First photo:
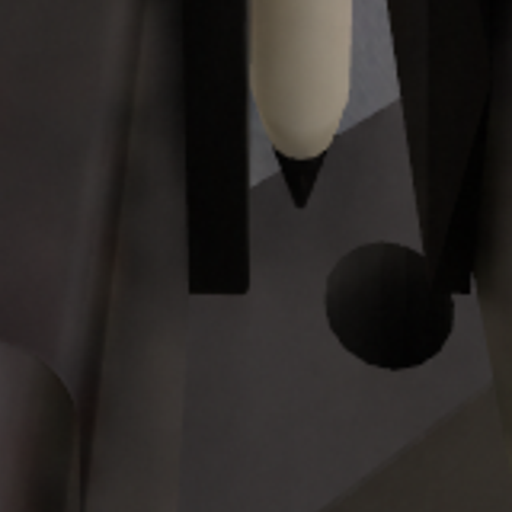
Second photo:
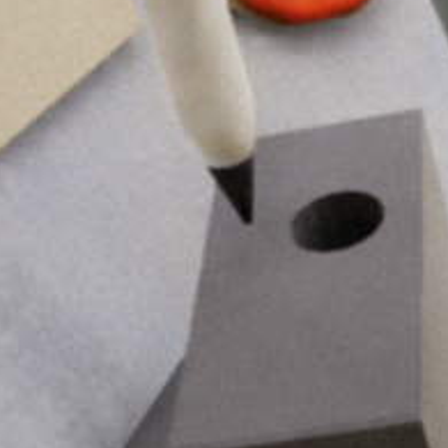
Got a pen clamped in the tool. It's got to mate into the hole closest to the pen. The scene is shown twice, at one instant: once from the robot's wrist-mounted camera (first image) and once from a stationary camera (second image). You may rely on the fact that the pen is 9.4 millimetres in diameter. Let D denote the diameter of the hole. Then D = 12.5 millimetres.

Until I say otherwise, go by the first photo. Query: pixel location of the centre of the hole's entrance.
[388, 303]

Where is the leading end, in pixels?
[300, 208]

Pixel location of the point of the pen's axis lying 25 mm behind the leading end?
[300, 32]

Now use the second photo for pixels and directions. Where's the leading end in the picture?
[249, 225]

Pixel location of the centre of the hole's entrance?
[336, 221]

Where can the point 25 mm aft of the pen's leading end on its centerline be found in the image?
[201, 64]

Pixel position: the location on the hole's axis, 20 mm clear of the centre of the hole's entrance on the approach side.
[298, 93]

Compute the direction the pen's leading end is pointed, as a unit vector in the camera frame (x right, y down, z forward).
[0.19, 0.77, 0.61]

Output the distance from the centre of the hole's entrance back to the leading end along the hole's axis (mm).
3.9 mm

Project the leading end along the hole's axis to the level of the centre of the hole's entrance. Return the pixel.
[257, 249]

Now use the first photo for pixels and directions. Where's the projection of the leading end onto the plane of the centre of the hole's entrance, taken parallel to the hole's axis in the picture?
[300, 236]

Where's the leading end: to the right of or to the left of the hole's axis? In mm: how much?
left, 8.9 mm

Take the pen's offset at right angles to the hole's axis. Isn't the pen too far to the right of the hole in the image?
No

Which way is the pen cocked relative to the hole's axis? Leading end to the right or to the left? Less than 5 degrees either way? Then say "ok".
ok

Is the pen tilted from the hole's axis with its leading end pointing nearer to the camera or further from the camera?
further

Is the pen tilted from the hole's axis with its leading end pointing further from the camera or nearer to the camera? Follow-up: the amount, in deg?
further, 3 degrees

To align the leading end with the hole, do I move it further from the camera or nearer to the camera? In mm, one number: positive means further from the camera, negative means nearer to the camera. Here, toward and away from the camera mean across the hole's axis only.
-6.2
